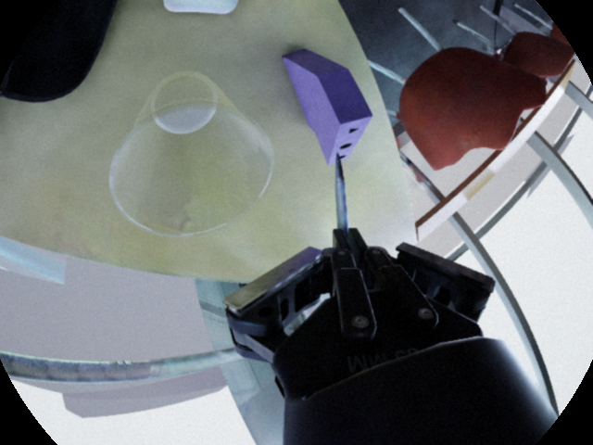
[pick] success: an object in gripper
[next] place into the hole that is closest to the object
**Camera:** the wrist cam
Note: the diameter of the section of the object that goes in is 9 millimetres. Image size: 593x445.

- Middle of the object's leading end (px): [337, 152]
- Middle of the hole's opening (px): [345, 146]
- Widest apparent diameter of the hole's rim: 13 px
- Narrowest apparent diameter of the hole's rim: 3 px
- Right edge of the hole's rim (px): [351, 143]
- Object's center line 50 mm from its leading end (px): [341, 207]
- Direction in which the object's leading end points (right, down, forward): [-0.01, -0.98, 0.21]
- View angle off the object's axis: 60°
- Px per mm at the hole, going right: 1.1
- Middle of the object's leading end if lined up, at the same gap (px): [347, 149]
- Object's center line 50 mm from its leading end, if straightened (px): [357, 206]
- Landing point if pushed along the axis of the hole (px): [336, 149]
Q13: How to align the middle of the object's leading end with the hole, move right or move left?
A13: Right
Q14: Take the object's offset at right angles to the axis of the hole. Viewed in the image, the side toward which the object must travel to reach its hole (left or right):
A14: Right
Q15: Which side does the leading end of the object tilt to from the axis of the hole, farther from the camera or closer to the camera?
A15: Farther
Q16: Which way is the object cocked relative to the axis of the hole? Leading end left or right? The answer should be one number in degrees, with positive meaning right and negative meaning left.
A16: 14
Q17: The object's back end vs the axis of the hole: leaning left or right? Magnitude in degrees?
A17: Left, 14°
